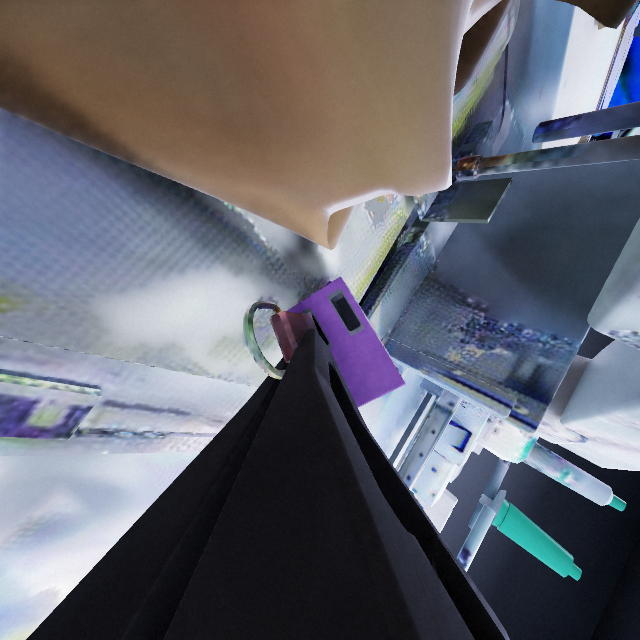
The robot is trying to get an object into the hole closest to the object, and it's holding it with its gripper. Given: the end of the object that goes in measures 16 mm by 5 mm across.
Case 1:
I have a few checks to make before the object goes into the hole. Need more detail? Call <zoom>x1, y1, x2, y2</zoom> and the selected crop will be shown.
<zoom>200, 250, 350, 400</zoom>
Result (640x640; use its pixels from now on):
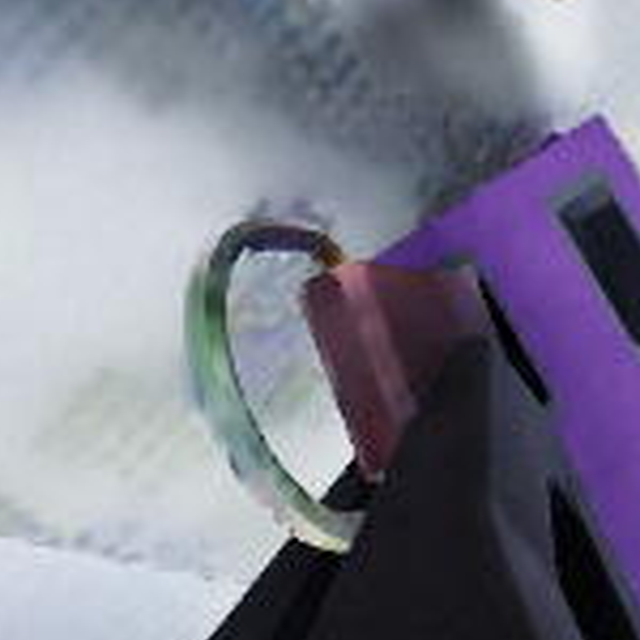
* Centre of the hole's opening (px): (489, 343)
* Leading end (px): (481, 350)
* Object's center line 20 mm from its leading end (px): (403, 363)
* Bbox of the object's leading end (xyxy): [433, 269, 531, 431]
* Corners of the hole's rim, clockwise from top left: (427, 289), (472, 261), (553, 399), (506, 427)
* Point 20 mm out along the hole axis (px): (430, 357)
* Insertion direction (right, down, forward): [0.23, -0.01, 0.97]
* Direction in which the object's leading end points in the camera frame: [0.29, 0.00, 0.96]

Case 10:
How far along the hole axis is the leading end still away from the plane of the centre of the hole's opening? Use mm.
Hard to tell from nearly end-on: probably 0 to 9 mm. A side view would settle it.
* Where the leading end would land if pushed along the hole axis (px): (488, 348)
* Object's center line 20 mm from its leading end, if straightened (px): (418, 366)

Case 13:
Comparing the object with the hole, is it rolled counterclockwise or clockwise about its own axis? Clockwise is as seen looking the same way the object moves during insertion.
Clockwise

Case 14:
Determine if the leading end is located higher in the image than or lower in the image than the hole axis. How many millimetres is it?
0.5 mm lower

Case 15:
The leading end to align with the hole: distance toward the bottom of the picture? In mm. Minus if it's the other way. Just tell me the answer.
-0.5

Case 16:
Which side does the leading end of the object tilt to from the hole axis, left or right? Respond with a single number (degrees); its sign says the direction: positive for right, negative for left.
4
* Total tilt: 4 degrees
